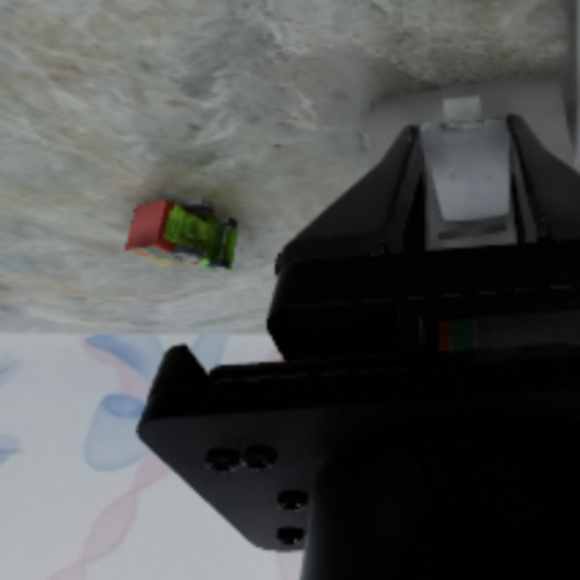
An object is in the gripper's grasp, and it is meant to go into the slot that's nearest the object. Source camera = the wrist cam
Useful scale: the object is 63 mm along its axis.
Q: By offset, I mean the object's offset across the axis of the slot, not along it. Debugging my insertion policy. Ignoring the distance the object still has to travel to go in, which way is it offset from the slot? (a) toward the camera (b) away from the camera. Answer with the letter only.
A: b

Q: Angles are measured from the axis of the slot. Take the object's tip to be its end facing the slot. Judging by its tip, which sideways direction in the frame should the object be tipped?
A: Right

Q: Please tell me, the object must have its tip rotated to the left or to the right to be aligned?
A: To the right.

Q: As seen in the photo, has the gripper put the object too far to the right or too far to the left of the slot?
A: It has put it too far to the right.

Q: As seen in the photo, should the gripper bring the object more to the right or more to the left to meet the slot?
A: It should bring it more to the left.
